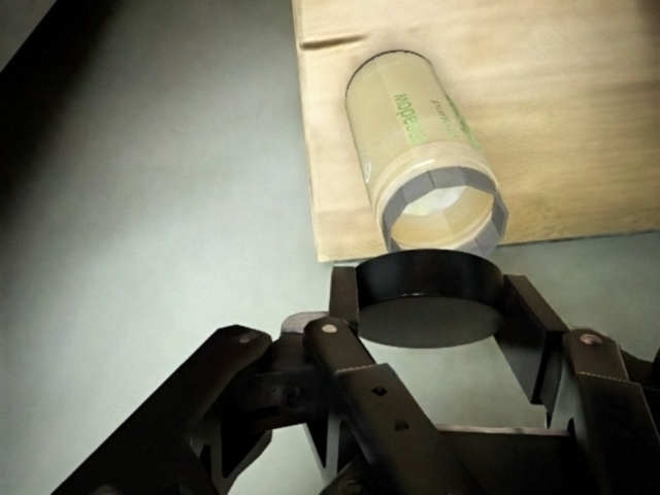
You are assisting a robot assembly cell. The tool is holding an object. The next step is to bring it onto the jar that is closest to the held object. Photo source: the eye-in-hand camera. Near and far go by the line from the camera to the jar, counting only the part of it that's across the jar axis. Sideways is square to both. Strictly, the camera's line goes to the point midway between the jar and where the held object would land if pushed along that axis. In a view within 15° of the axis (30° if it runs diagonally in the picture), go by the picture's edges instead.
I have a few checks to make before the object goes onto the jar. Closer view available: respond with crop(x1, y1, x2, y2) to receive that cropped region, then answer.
crop(190, 30, 570, 410)
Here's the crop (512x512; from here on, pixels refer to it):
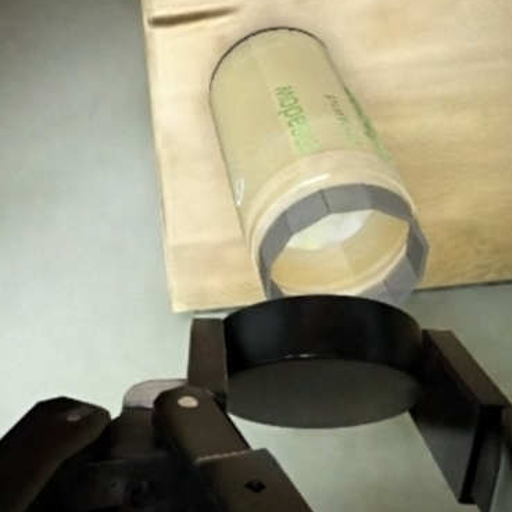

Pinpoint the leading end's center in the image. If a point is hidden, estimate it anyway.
[314, 341]

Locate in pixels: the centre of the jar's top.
[346, 272]

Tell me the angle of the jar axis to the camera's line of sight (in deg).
44 deg

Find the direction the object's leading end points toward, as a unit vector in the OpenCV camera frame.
[0.04, -0.89, 0.46]

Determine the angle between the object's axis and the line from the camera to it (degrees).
66 deg

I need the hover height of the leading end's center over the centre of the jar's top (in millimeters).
21 mm

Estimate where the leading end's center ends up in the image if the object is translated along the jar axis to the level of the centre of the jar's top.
[296, 282]

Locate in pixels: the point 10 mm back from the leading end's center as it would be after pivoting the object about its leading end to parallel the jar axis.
[323, 373]

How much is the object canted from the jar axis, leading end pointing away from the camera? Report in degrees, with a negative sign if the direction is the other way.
-16

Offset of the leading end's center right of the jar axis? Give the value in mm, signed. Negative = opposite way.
-13

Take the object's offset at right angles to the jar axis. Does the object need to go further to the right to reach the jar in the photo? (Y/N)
Y
